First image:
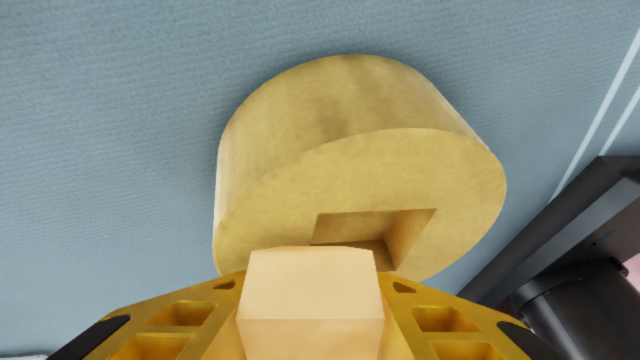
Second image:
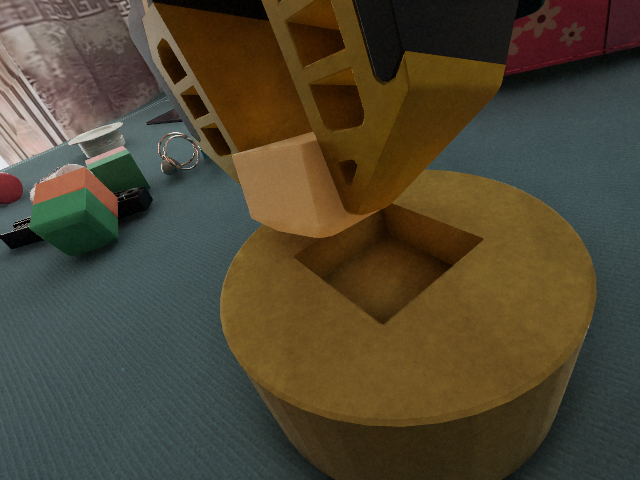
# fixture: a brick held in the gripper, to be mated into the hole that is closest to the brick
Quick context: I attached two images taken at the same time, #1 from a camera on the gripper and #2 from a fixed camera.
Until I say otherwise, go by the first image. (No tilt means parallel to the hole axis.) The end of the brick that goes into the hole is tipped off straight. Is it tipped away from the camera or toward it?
away

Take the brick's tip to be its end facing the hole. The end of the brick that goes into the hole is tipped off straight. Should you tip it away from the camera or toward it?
toward

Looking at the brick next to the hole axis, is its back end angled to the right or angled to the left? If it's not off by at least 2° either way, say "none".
left

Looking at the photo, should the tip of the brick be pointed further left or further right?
It should be pointed further left.

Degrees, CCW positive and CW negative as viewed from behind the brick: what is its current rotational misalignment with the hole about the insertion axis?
9°

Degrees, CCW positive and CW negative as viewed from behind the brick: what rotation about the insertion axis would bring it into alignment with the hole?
-9°
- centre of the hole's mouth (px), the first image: (363, 247)
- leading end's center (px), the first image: (313, 274)
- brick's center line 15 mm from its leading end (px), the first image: (312, 320)
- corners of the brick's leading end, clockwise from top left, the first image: (263, 243), (361, 243), (355, 300), (272, 301)
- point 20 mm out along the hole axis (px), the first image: (384, 307)
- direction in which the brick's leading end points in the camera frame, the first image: [0.00, -0.58, 0.82]
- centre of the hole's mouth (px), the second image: (381, 248)
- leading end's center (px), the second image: (328, 218)
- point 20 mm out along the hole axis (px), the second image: (371, 184)
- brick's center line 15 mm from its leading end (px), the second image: (316, 169)
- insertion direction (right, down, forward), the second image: [0.23, 0.78, 0.58]
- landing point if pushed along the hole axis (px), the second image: (332, 233)
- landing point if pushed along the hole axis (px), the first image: (310, 258)
